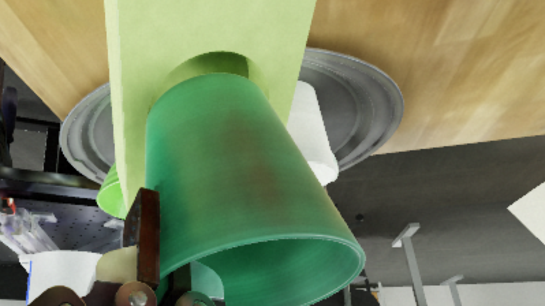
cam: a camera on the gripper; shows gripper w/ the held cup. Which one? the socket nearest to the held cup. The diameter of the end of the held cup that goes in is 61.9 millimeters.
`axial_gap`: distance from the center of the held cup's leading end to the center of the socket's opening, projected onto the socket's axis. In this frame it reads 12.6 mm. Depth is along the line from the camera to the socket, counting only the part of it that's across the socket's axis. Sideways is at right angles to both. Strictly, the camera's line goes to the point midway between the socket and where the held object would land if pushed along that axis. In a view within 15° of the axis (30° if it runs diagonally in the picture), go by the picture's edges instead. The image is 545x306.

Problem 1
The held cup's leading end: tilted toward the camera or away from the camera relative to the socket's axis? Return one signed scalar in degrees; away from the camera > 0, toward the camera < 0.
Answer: -10

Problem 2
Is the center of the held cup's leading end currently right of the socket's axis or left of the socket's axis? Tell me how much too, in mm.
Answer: left, 3.1 mm

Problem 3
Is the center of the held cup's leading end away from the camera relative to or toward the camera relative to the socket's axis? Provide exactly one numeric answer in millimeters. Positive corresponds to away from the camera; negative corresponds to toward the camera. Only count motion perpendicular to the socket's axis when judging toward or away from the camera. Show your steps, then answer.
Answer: Leading end at (205,119), socket at (209,112)
Gap along the axis ≈ 12.6 mm
Pushed straight in, it lands at (197,105)
Its miss has a component of 12.2 px toward the camera
Scale that way ≈ 1.67 px/mm
Offset = 12.2 / 1.67 = 7.3 mm
Answer: -7.3

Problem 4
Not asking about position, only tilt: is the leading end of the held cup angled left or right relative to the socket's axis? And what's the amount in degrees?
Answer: right, 12°

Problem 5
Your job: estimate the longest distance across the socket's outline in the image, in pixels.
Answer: 130 px

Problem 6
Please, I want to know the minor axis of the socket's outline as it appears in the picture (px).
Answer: 103 px

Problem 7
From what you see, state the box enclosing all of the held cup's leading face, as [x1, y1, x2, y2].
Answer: [146, 70, 265, 157]

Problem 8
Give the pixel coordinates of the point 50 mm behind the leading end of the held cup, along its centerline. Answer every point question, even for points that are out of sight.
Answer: (230,209)

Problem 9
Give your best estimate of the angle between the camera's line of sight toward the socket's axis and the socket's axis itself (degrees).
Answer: 36°

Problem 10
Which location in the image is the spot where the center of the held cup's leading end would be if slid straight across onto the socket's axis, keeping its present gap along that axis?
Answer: (217,125)

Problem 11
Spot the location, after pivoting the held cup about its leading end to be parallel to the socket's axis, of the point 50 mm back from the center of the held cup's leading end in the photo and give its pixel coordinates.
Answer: (247,186)
